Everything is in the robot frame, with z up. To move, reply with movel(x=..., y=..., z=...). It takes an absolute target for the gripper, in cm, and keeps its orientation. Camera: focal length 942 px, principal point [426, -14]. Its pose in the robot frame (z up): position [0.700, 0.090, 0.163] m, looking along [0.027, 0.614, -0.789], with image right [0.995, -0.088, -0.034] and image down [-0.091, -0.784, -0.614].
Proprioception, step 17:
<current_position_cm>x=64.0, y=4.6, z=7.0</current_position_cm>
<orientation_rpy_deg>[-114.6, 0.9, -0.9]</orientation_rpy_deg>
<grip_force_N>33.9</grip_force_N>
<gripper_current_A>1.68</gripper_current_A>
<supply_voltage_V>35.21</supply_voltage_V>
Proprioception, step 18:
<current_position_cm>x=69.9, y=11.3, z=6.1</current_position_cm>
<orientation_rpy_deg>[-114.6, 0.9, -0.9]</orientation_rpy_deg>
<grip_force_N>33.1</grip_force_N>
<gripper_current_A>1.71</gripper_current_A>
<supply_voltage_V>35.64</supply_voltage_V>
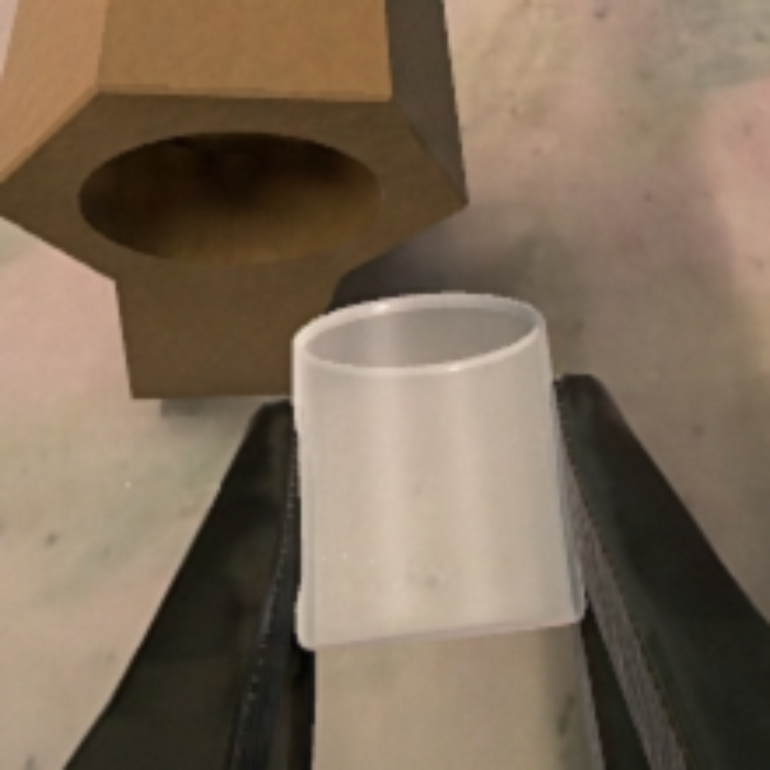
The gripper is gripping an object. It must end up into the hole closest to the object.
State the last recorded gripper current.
1.71 A
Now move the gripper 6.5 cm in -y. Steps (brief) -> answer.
Now at x=69.9, y=11.3, z=6.1
Move by x=0.0, y=-6.5, z=0.0
x: 69.9 + 0.0 = 69.9
y: 11.3 - 6.5 = 4.8
z: 6.1 + 0.0 = 6.1
So: movel(x=69.9, y=4.8, z=6.1)
